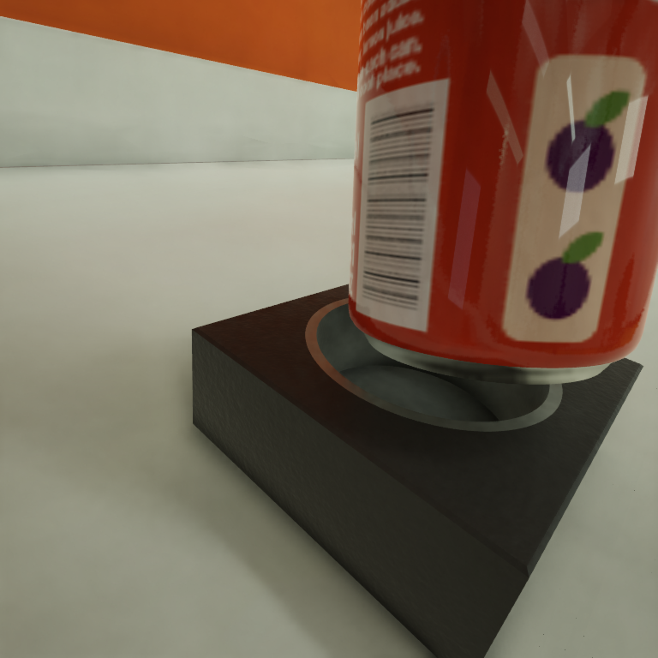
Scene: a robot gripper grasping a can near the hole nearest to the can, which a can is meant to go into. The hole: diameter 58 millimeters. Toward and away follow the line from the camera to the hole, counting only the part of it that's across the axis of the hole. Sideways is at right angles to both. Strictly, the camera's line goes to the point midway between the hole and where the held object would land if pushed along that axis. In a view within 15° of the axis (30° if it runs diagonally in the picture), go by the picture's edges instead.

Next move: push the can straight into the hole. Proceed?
Not yet. Swing the can's back end 10 degrees right and 10 degrees towards the camera, pivoting on its leading end. Shift the can 10.2 mm left and 10.4 mm away from the camera. Then push it straight in.
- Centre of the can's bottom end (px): (476, 344)
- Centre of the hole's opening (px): (429, 346)
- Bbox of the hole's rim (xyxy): [316, 298, 549, 421]
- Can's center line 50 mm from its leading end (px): (507, 92)
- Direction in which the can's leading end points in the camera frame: [-0.03, 0.97, 0.25]
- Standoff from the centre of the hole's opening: 9.1 mm
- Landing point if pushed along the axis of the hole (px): (465, 378)
